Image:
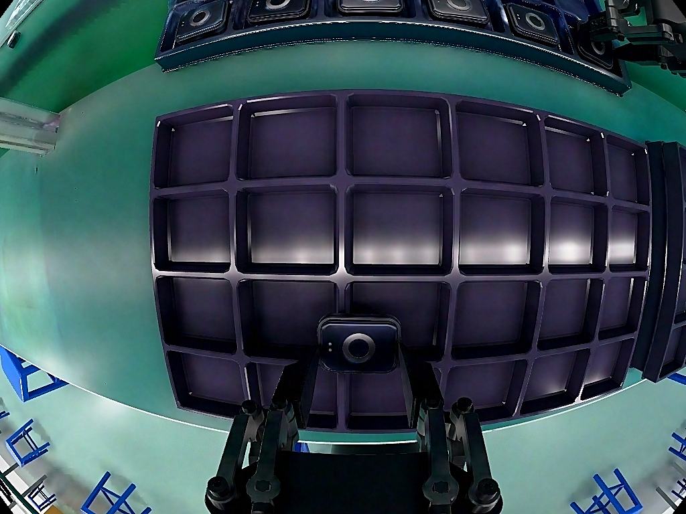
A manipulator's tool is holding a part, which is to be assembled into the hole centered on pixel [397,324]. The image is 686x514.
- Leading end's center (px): x=359, y=341
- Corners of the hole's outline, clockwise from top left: x=344, y=281, x=452, y=281, x=444, y=361, x=344, y=363
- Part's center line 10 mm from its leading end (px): x=358, y=348
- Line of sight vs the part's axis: 23 degrees
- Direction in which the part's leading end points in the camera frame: [0.07, -0.11, 0.99]
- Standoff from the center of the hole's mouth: 2.9 mm
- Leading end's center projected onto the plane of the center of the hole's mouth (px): x=359, y=339
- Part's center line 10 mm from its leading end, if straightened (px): x=358, y=348

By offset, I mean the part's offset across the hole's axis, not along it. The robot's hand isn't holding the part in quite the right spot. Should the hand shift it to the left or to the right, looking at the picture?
It should shift it to the right.

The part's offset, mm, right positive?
-26.2 mm

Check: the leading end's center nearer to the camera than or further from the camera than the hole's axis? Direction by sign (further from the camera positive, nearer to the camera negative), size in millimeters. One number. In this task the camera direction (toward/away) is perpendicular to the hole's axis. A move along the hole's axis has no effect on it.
6.0

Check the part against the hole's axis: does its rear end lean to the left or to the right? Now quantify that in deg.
0 degrees
